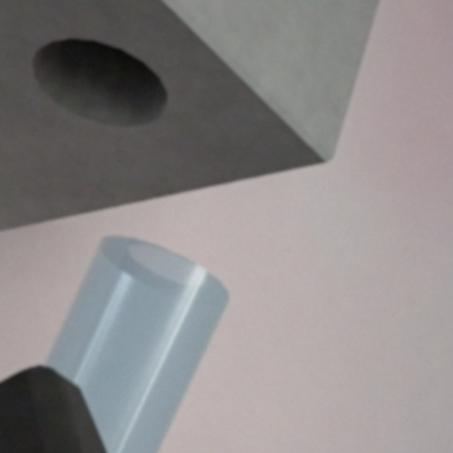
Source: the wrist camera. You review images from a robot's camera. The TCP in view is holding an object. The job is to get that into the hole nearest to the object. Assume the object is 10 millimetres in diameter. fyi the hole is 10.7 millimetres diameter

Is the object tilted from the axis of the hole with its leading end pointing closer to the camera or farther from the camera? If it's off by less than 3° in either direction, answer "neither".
closer
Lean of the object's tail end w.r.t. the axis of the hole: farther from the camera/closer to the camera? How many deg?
farther, 10°
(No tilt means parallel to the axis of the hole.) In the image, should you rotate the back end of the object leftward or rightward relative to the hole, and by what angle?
Rightward, 6°
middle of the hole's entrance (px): (99, 84)
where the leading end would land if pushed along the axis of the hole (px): (219, 106)
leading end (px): (166, 265)
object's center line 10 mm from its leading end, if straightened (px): (124, 390)
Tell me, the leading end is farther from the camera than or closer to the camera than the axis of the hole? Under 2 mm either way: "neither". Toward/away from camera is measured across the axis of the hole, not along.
closer
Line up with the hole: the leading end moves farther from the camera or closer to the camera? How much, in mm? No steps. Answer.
farther, 2 mm
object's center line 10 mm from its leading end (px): (107, 392)
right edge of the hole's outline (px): (167, 107)
